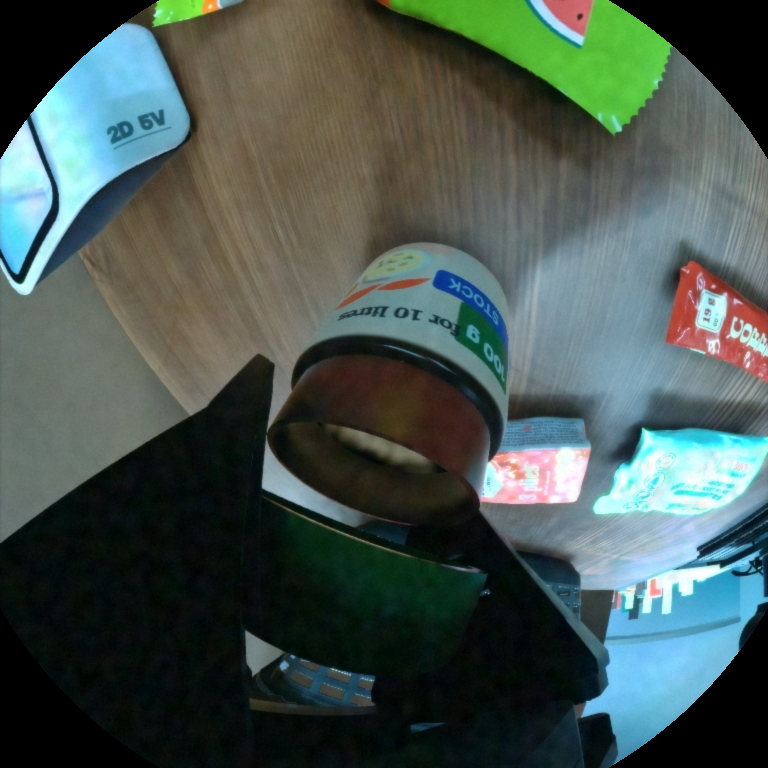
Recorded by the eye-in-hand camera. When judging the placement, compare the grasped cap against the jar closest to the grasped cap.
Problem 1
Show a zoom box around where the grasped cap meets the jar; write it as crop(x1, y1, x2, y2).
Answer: crop(70, 270, 540, 740)
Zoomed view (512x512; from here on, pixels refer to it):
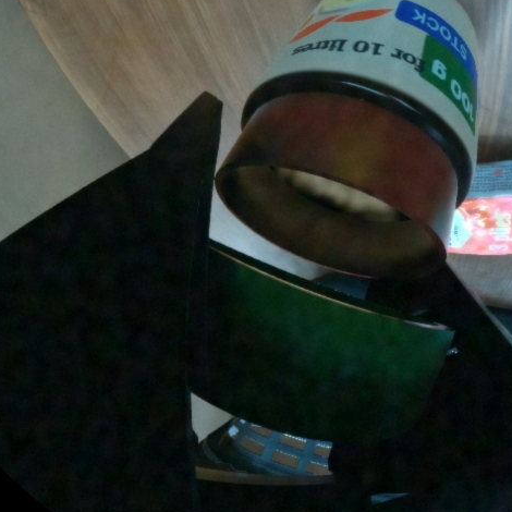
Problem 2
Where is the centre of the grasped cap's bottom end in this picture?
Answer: (304, 281)
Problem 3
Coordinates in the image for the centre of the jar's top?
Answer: (323, 235)
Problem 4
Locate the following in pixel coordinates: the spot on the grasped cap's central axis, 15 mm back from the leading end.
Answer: (280, 341)
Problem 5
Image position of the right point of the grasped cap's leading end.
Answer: (442, 324)
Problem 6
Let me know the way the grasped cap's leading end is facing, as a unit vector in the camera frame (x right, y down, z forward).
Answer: [0.34, -0.83, 0.43]
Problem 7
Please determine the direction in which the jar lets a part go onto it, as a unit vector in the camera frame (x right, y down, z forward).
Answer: [0.31, -0.72, 0.62]
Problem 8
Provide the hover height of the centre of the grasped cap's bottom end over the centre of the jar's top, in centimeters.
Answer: 1.3
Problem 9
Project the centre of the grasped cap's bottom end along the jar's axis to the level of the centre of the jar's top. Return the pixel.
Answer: (324, 231)
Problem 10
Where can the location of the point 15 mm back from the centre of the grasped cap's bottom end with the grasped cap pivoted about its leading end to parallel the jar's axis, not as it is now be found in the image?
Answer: (279, 343)
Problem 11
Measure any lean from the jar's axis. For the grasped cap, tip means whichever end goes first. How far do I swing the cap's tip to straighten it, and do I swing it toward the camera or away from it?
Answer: 13°, away from the camera
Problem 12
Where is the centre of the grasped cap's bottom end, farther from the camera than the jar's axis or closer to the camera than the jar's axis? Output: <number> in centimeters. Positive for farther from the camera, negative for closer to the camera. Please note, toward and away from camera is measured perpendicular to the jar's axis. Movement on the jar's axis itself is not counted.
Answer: -0.3
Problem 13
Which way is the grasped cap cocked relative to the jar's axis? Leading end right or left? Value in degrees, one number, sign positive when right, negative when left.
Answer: 0
